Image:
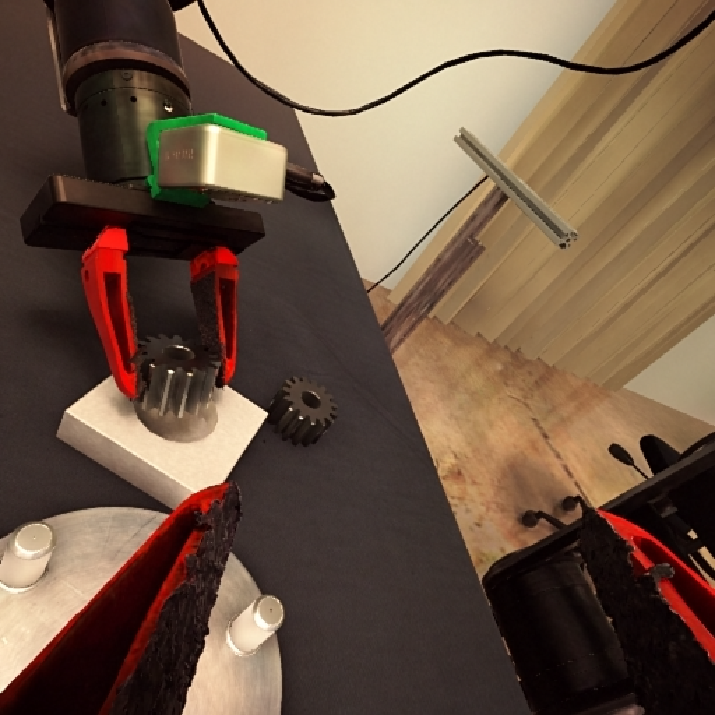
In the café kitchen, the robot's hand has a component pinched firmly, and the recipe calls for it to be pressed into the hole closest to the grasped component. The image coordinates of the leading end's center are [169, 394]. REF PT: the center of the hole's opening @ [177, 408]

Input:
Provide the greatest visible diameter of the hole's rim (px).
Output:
86
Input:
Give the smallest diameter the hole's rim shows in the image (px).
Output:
62
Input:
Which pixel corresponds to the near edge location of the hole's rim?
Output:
[162, 438]
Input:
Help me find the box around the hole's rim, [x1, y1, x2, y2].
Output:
[134, 377, 218, 443]
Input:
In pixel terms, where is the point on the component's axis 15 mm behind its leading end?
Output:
[174, 370]
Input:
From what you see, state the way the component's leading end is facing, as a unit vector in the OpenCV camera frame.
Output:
[-0.33, 0.87, 0.36]
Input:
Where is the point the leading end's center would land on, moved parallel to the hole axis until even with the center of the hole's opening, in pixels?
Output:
[164, 403]
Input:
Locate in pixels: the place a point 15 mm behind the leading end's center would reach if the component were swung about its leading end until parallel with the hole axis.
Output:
[179, 376]
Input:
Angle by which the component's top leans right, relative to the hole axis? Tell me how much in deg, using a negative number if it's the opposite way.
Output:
-13
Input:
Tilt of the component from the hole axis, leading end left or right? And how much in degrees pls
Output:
13° right
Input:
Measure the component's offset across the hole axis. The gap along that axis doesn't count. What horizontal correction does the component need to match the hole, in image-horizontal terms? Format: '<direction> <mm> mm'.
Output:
right 7.3 mm
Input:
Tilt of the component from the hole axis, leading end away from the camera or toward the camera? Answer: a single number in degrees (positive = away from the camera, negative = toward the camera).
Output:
-14
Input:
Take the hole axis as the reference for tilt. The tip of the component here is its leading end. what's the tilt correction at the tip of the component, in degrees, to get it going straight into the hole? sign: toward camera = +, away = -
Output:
-14°
